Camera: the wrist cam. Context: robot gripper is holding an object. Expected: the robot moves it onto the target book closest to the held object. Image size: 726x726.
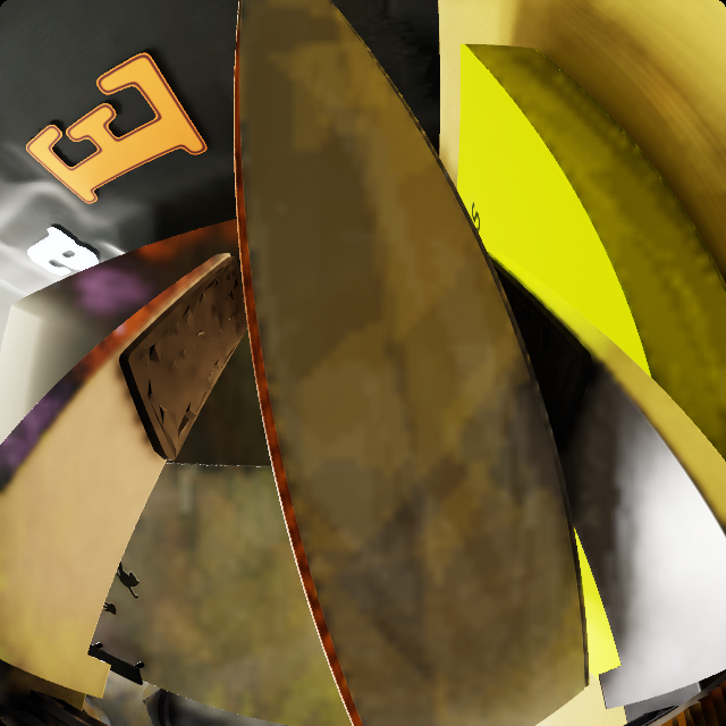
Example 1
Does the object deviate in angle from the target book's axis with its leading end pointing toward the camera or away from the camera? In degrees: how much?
Away, 25°

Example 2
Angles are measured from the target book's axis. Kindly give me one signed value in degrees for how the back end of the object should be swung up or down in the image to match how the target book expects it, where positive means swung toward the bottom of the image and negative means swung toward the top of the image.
-2°

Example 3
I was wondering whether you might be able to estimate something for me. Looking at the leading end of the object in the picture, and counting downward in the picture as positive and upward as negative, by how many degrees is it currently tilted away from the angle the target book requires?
-2°
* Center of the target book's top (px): (505, 339)

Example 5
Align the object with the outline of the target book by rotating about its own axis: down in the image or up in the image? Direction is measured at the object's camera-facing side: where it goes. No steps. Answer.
Up

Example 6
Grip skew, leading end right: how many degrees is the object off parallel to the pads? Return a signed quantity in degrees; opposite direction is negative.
70

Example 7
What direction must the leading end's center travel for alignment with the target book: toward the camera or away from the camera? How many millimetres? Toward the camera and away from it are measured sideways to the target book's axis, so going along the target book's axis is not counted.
Away, 9.8 mm

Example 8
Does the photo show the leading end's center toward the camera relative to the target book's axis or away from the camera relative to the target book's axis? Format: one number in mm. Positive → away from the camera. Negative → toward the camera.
-9.8
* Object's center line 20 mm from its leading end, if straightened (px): (299, 305)
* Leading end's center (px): (345, 299)

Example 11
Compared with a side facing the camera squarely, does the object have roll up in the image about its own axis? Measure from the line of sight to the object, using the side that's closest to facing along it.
Yes
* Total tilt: 25°
